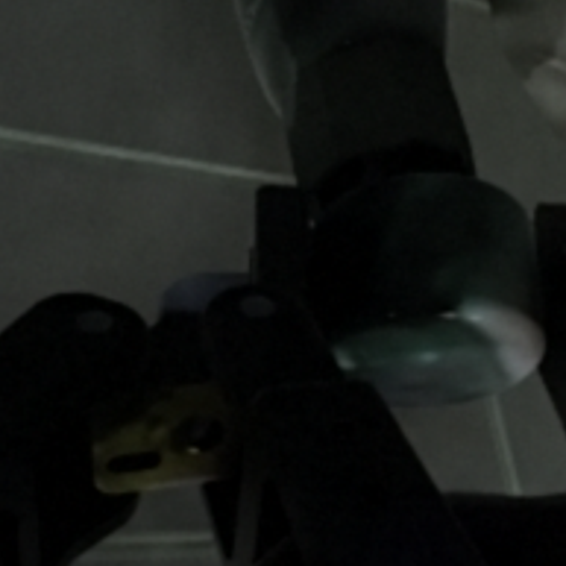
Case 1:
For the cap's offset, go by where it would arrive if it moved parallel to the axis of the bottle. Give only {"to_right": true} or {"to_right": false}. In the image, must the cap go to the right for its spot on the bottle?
{"to_right": false}
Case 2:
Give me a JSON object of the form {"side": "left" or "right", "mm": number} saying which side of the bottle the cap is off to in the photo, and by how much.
{"side": "right", "mm": 2.6}
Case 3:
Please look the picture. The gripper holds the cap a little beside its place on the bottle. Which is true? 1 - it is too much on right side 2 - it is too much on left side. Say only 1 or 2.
1
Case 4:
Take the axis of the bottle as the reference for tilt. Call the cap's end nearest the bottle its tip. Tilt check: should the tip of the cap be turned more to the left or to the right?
left
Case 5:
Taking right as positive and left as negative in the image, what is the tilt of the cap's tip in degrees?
9°
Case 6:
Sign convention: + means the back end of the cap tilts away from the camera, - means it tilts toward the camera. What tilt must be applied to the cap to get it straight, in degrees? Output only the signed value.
+7
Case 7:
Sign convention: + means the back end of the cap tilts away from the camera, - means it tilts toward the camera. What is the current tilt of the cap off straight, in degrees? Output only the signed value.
-7
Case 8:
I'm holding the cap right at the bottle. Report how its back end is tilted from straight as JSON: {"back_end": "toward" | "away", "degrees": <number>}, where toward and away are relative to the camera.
{"back_end": "toward", "degrees": 7}
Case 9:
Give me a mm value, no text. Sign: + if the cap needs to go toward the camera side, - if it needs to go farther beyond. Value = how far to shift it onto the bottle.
-5.1
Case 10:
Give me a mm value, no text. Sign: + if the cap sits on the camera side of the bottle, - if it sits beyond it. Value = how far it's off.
5.1
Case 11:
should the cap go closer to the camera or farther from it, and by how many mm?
farther from the camera, 5.1 mm
